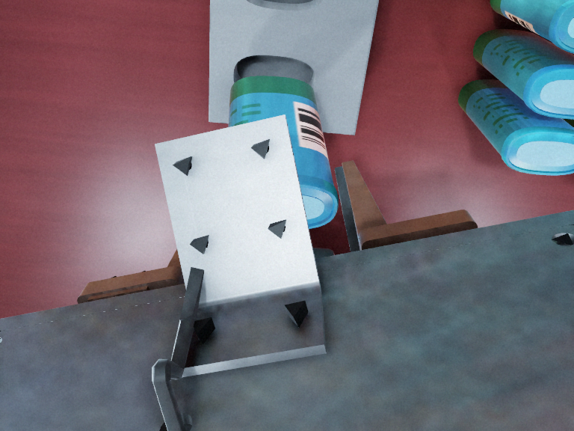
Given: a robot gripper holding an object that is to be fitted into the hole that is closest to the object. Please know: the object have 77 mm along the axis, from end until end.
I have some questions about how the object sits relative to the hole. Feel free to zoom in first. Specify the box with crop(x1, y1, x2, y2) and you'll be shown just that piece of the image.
crop(190, 0, 340, 150)
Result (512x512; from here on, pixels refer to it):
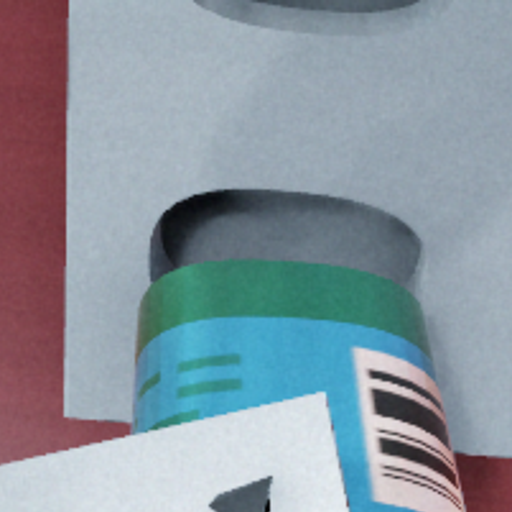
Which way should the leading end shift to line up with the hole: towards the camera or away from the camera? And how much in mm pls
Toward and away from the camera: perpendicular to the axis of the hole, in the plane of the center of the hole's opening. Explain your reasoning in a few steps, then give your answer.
Leading end at [282, 333], hole at [287, 269]
Gap along the axis ≈ 19.7 mm
Pushed straight in, it lands at [286, 288]
Its miss has a component of 18.9 px away from the camera
Scale that way ≈ 6.89 px/mm
Offset = 18.9 / 6.89 = 2.7 mm
Answer: 2.7 mm towards
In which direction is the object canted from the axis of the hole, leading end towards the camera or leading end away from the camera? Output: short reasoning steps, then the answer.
If it were straight, the object would be seen about 19° from end-on
It's seen about 29° from end-on
Its back end leans 29 - 19 = 10° away from the camera, so its leading end points towards the camera
Answer: Towards
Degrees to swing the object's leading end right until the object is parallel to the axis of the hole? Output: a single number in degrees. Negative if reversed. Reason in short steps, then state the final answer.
Leading end at [282, 333]
10 mm back along its center line: [285, 371]
If it were straight, that would be at [280, 359]
The difference has a component of 6.5 px right
At about 7.7 px/mm, that's 6.5 / 7.7 = 0.8 mm
Its back end leans asin(0.8 / 10) = 5° that way, so its leading end points left
Answer: 5
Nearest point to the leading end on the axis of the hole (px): [283, 313]
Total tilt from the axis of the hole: 11°
